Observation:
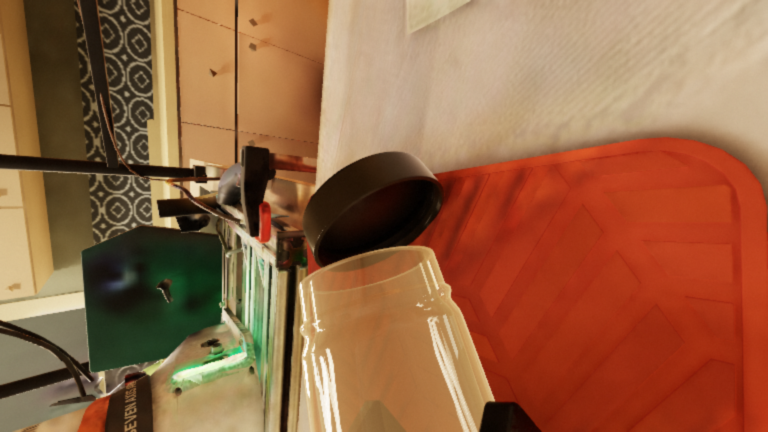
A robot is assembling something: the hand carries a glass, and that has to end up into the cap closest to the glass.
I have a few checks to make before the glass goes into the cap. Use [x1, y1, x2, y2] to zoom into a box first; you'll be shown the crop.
[120, 32, 520, 432]
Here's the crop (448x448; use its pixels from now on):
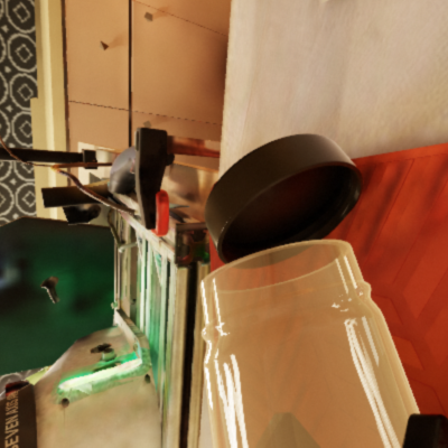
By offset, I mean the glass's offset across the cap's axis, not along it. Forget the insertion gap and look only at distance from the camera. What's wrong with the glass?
Too far from the camera.
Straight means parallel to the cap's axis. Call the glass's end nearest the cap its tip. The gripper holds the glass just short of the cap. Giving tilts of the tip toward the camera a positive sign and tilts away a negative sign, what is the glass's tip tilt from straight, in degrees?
+5.3°
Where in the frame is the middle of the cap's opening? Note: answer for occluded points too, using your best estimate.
[295, 223]
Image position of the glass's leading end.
[278, 269]
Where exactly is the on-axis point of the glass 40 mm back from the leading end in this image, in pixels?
[318, 431]
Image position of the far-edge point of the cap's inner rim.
[306, 248]
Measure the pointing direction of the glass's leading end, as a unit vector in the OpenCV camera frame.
[-0.26, -0.87, 0.41]
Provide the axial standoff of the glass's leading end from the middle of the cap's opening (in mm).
9.3 mm
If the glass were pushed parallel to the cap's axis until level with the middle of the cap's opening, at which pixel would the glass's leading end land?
[265, 244]
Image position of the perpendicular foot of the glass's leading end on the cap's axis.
[310, 247]
